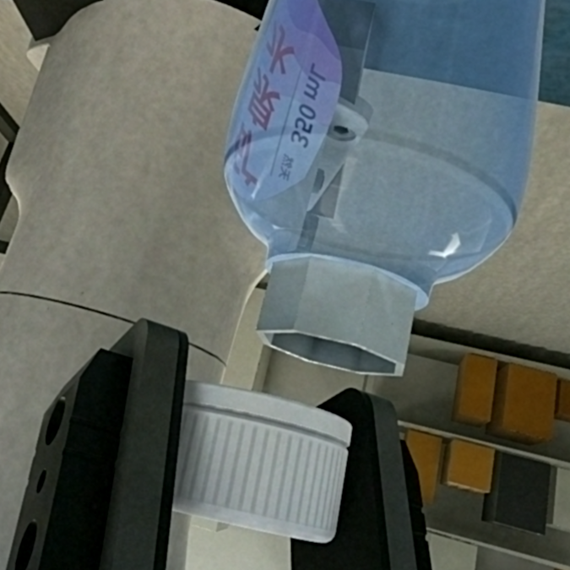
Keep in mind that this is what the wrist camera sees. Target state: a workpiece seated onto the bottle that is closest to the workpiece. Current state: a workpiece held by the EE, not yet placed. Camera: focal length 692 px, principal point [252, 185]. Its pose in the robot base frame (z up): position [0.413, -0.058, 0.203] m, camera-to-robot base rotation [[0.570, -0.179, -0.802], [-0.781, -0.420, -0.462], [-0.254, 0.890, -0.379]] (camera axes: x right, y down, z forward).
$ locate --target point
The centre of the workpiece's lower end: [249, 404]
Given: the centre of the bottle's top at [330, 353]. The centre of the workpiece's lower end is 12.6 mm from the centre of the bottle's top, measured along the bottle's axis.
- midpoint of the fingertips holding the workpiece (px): [243, 416]
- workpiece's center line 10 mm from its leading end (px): [236, 470]
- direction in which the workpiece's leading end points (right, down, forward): [0.20, -0.89, 0.41]
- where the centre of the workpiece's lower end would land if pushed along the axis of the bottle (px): [268, 328]
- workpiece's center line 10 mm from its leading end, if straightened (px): [232, 470]
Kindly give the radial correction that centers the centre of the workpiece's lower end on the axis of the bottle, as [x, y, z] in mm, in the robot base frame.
[0.5, -13.6, 0.0]
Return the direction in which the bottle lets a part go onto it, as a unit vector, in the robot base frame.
[0.00, 0.00, -1.00]
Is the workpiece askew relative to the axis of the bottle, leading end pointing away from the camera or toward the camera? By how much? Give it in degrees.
1.6° away
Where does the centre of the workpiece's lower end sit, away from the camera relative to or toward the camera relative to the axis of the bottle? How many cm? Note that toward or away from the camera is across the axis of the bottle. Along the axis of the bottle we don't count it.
0.78 cm toward
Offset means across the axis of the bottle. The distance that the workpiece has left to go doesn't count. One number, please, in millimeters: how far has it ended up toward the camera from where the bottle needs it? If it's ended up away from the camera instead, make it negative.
+7.8 mm
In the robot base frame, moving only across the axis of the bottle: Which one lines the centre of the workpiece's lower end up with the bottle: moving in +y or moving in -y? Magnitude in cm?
1.36 cm -y
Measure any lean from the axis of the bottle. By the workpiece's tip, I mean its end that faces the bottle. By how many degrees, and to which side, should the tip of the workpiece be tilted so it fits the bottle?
3.1° to the right
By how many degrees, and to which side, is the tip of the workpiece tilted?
3.1° to the left
